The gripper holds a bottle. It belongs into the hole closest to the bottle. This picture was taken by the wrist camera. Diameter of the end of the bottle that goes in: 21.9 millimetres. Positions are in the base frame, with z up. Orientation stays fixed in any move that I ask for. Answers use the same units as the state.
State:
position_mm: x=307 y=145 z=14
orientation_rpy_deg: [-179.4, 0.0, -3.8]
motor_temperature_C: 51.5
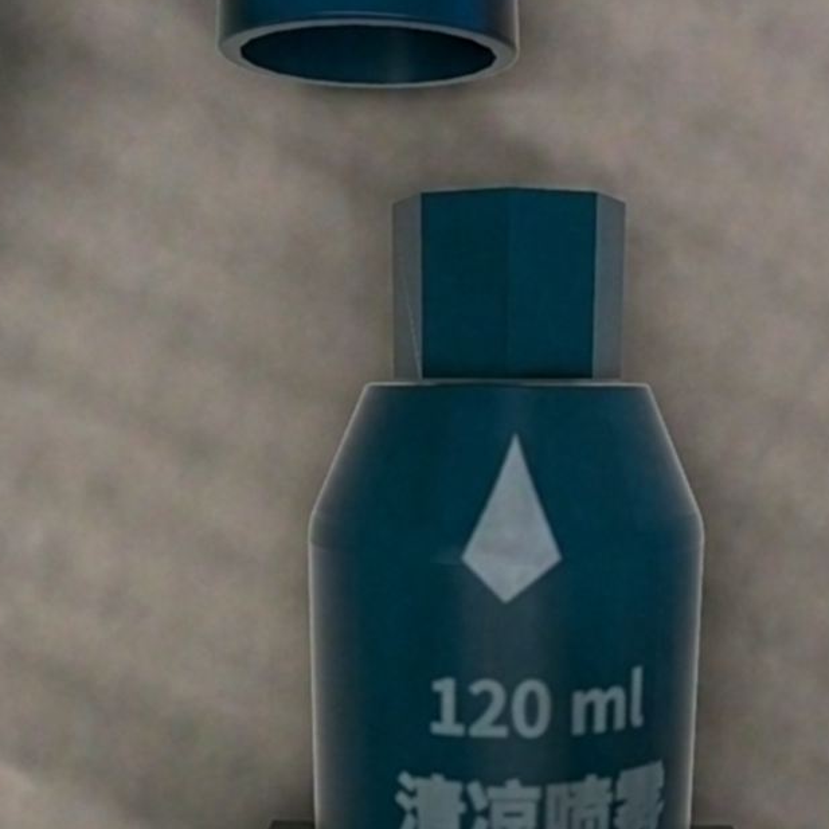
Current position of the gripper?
x=307 y=145 z=14
